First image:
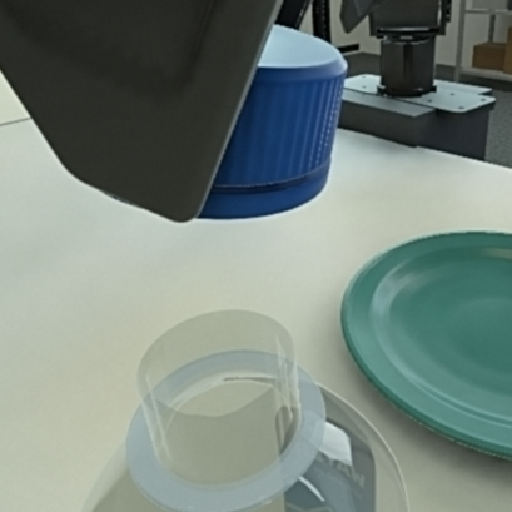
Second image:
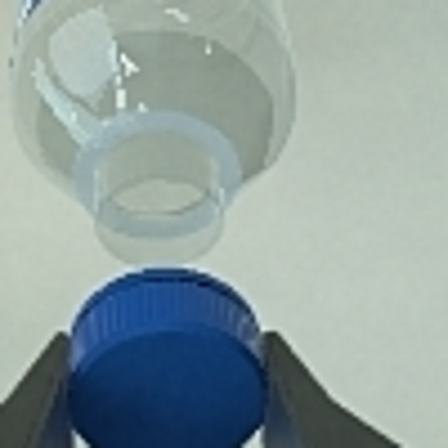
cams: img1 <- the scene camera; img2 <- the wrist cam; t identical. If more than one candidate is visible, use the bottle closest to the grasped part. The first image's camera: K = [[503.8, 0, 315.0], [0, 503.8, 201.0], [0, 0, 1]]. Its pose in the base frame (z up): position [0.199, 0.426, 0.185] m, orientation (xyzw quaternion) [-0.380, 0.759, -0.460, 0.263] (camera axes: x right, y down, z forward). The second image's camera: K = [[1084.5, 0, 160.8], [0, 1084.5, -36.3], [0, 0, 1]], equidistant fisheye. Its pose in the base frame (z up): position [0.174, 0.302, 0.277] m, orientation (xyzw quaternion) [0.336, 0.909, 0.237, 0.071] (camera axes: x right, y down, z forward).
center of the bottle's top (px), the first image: (217, 359)
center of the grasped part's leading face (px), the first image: (207, 158)
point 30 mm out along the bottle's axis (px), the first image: (185, 179)
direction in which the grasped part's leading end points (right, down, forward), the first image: [-0.17, 0.88, 0.45]
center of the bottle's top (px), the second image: (159, 223)
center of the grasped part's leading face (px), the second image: (164, 346)
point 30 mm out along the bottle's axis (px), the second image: (165, 346)
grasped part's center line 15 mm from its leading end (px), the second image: (168, 406)
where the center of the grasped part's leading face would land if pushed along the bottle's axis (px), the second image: (158, 210)
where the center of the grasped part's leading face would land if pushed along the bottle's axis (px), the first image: (238, 358)
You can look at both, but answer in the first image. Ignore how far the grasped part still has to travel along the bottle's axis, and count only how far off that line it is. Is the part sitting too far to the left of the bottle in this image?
No
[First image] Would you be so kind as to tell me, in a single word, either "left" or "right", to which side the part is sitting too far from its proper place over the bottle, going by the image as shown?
right
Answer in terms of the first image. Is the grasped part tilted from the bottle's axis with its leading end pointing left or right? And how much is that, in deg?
left, 12°
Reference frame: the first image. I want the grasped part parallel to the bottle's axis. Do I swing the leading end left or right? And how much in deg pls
right, 12°
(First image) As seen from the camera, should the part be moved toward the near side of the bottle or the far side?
far
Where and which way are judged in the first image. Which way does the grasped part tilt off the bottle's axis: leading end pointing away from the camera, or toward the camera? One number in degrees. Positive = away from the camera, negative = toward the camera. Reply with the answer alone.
5
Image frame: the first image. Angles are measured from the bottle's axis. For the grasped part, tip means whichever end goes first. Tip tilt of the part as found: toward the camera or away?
As found, the tip is tilted 5° away from the camera.
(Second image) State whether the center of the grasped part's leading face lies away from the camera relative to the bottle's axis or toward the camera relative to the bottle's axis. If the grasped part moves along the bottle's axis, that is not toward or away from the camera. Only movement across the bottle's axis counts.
toward
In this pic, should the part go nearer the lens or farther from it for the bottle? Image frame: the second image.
Farther
